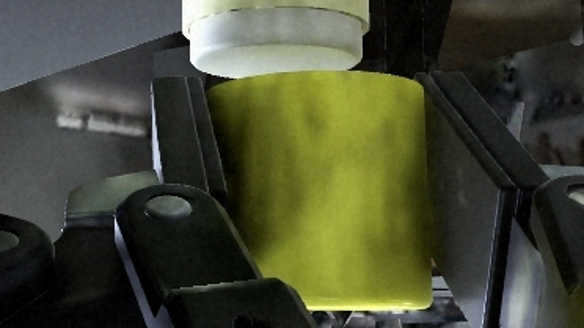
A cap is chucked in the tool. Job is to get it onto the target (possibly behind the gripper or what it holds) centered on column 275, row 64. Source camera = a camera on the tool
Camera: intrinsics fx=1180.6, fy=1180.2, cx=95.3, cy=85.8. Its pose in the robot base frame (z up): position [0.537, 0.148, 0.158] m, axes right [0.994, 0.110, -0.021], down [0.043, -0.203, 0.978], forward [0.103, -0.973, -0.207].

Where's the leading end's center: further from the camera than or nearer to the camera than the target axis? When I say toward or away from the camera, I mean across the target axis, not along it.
Nearer

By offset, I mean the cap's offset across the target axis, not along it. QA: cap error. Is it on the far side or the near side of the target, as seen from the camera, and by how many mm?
Near side, 4 mm

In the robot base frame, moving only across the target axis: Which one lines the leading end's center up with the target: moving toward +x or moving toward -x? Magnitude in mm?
-x, 4 mm

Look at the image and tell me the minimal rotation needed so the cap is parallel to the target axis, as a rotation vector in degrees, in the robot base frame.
[0, -1, 0]

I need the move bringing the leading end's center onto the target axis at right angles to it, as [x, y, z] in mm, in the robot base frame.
[-3.8, -5.3, 0.0]

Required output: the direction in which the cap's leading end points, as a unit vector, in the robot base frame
[-0.01, 0.00, -1.00]

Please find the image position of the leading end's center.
[312, 93]

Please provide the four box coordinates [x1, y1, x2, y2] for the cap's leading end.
[204, 69, 422, 112]

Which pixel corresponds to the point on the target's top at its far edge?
[276, 82]

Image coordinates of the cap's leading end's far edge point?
[310, 112]

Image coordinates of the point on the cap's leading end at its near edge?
[313, 70]

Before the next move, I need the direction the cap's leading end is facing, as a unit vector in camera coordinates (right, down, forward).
[0.01, -0.98, 0.20]

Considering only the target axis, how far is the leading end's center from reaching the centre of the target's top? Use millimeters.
5 mm

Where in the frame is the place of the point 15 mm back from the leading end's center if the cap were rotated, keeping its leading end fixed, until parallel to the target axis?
[314, 199]

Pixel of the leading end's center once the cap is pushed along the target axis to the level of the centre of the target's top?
[311, 56]
